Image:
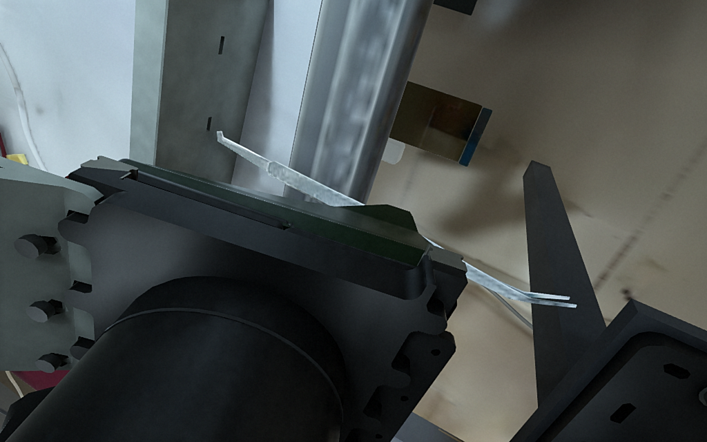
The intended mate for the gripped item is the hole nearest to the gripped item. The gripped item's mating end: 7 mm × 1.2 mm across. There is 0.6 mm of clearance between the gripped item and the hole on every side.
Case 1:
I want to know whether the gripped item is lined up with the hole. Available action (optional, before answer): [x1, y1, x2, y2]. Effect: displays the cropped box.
[180, 90, 280, 190]
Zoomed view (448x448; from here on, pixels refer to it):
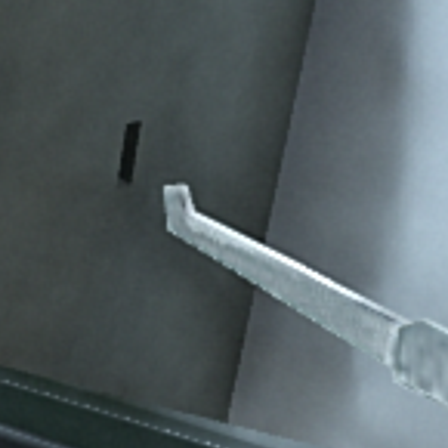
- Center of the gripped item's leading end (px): [164, 202]
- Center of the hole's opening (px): [128, 154]
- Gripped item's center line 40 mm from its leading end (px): [436, 344]
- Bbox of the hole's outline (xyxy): [116, 120, 141, 188]
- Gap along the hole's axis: 2.3 mm
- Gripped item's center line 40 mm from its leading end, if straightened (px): [430, 352]
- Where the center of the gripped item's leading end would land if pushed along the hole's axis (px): [149, 193]

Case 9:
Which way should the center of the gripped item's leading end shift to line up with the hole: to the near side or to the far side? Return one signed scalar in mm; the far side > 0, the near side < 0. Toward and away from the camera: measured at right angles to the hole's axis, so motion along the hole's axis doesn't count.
-7.0

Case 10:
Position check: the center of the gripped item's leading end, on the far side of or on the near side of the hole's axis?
Far side

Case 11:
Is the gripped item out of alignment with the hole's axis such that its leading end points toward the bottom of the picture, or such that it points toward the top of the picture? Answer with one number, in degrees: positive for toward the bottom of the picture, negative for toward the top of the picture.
2

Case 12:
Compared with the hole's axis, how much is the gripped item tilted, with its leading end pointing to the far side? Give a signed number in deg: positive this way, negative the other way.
-1

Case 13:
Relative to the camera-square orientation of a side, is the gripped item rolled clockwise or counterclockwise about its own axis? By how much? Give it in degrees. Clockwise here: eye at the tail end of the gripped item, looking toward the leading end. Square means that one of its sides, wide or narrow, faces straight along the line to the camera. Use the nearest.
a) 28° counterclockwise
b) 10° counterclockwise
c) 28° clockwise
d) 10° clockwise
a
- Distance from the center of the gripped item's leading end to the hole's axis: 7.6 mm
